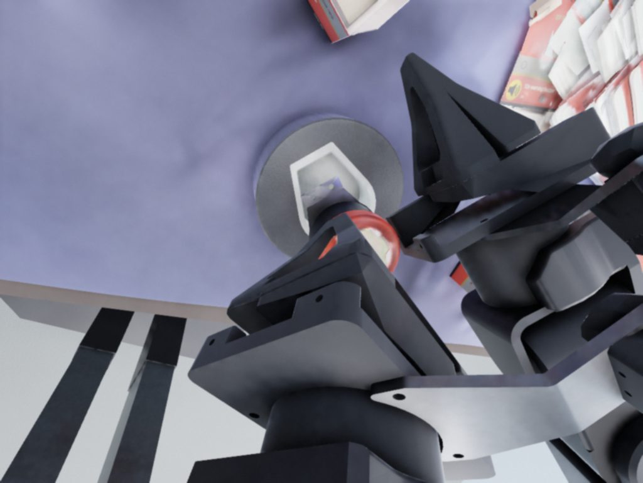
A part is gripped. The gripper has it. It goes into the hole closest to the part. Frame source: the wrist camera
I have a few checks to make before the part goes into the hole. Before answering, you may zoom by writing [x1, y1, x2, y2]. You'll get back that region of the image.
[200, 110, 400, 310]
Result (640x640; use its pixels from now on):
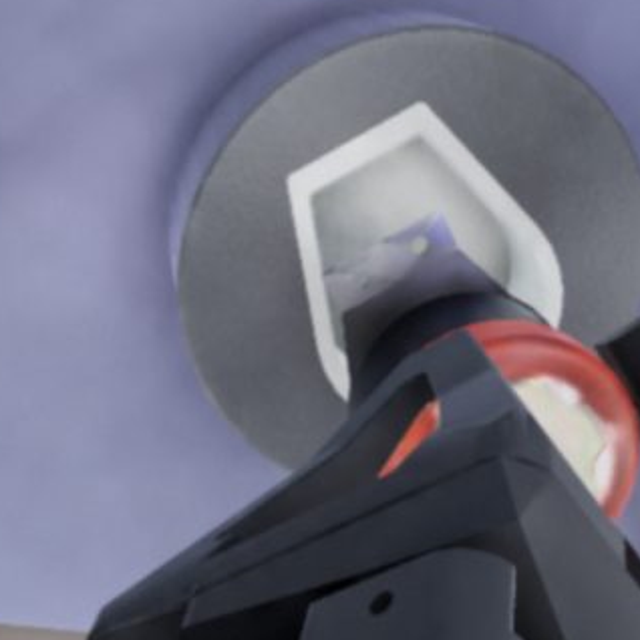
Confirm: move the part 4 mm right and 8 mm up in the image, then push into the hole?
Not yet. Swing the part's rear end 3 degrees right and 5 degrees down in the image, pivoting on its leading end. Then make that move, and slide it straight in.
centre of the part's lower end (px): (446, 370)
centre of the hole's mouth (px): (427, 288)
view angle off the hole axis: 26 degrees
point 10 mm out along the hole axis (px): (439, 302)
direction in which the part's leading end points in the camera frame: [-0.18, -0.38, 0.91]
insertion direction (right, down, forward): [-0.24, -0.46, 0.86]
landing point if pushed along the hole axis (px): (410, 320)
